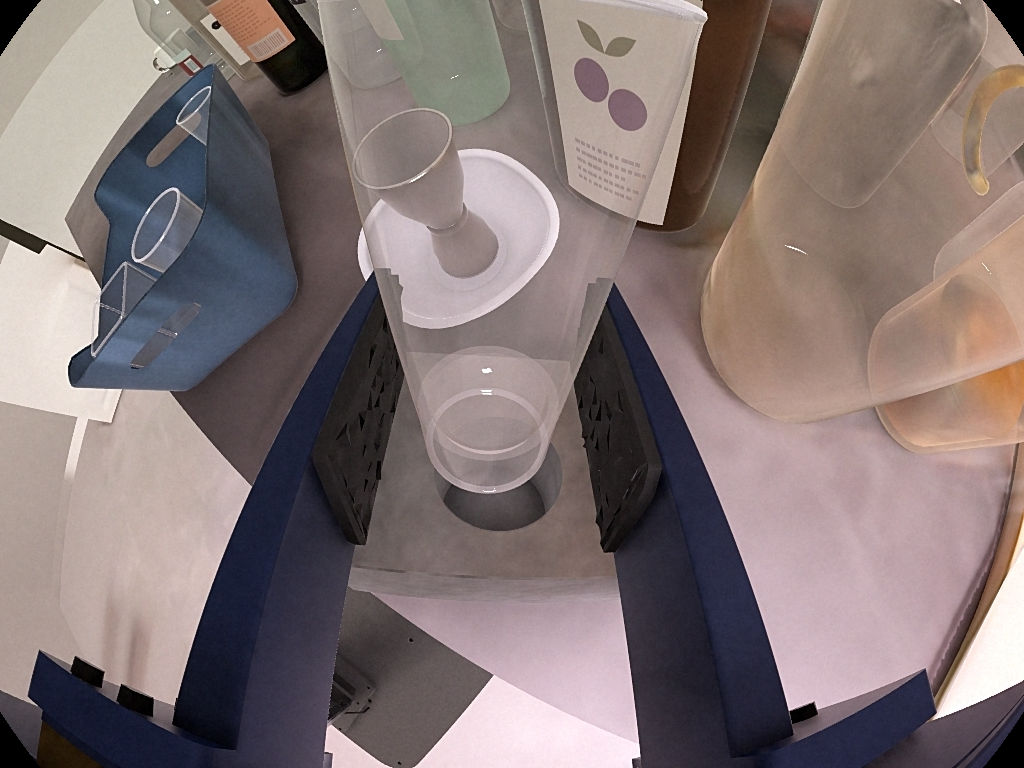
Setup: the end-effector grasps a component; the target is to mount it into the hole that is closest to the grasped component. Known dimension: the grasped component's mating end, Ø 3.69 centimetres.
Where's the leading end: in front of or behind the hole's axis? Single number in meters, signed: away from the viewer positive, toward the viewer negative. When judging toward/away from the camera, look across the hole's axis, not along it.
+0.0027
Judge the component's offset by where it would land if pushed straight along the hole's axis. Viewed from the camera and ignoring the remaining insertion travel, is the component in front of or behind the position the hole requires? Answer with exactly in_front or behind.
behind
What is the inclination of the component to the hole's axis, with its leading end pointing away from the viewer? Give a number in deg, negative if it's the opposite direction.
+0.9
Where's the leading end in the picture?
(487, 439)
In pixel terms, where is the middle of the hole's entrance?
(498, 470)
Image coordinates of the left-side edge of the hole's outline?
(434, 463)
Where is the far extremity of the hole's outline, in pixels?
(502, 417)
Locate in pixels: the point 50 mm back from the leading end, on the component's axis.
(493, 302)
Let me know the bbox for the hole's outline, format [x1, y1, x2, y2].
[434, 417, 562, 530]
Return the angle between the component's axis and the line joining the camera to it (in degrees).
30.2 deg
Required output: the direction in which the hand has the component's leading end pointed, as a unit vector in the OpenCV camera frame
[-0.07, 0.61, 0.79]
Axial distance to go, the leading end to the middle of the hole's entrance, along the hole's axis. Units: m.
0.0131 m
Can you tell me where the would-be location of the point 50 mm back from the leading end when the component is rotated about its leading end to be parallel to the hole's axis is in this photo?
(496, 300)
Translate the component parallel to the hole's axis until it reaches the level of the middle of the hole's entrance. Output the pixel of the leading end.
(485, 461)
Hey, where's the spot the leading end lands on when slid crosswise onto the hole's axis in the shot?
(501, 448)
